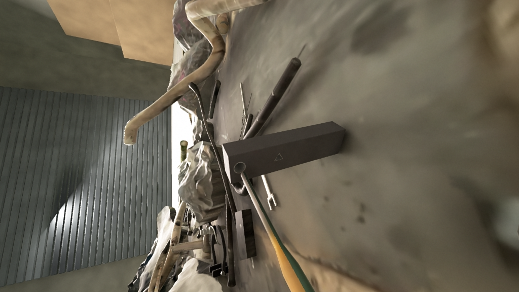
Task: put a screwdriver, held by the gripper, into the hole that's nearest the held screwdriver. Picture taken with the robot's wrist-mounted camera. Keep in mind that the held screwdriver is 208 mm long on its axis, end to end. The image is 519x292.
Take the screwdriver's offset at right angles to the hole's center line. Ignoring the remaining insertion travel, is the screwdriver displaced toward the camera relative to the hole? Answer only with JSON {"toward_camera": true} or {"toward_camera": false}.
{"toward_camera": false}
